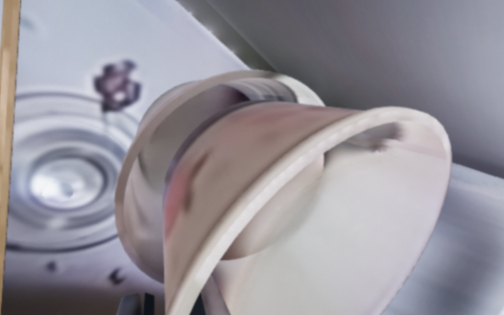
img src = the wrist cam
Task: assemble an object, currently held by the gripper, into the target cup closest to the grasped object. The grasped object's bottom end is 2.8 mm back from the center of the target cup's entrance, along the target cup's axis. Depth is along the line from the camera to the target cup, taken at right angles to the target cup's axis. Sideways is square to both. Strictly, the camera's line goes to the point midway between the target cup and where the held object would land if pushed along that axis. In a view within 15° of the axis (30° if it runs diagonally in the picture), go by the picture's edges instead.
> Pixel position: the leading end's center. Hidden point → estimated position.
(254, 184)

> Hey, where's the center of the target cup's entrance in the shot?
(253, 192)

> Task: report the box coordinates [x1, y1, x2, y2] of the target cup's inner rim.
[125, 78, 334, 285]

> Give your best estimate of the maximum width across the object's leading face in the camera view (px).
177 px

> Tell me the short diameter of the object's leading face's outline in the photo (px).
133 px

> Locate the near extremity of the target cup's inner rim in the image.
(171, 112)

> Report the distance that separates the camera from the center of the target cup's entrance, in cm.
13.7 cm

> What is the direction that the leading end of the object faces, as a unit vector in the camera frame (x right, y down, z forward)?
[-0.53, -0.37, 0.76]

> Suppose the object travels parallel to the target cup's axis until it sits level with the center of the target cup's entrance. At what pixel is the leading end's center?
(252, 182)

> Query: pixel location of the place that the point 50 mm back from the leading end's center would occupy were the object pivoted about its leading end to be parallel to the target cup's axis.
(316, 244)

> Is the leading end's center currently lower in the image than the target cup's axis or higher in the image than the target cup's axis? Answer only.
Higher

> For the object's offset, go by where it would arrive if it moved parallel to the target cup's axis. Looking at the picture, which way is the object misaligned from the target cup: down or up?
Up

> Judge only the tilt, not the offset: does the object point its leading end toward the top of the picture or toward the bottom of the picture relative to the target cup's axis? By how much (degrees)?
Up, 1.0°

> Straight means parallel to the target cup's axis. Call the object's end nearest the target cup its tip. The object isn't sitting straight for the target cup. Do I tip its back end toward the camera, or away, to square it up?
Toward

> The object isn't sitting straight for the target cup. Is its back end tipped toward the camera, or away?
Away

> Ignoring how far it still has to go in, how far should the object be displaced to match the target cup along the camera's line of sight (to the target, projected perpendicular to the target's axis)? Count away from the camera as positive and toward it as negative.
+6 mm
